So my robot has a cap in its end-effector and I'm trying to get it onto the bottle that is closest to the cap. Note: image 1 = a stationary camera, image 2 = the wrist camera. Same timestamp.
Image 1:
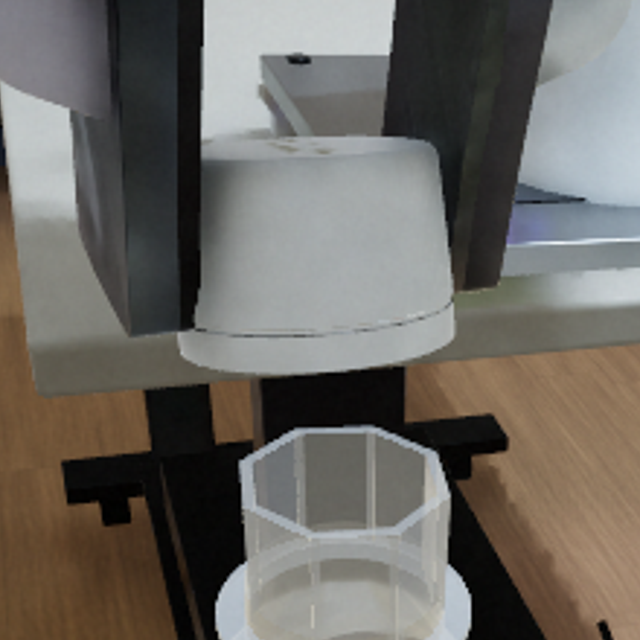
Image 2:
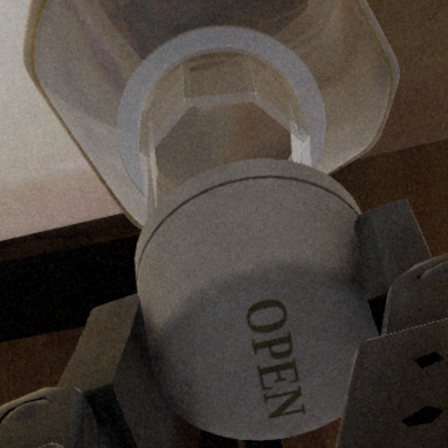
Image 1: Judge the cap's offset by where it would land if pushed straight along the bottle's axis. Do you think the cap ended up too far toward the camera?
No
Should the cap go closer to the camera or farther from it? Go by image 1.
Closer
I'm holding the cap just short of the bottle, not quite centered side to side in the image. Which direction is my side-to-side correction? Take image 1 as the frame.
Rightward.
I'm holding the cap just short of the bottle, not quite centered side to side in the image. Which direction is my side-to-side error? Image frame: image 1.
Leftward.
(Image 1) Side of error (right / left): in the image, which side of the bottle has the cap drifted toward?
Left
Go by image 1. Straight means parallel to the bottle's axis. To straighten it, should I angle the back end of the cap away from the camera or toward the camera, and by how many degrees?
Toward the camera, 13.0 degrees
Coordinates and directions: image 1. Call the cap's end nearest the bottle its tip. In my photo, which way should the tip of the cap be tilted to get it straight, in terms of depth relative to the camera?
Away from the camera
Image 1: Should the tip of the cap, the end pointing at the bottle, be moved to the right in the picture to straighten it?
No
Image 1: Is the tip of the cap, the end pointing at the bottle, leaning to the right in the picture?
Yes
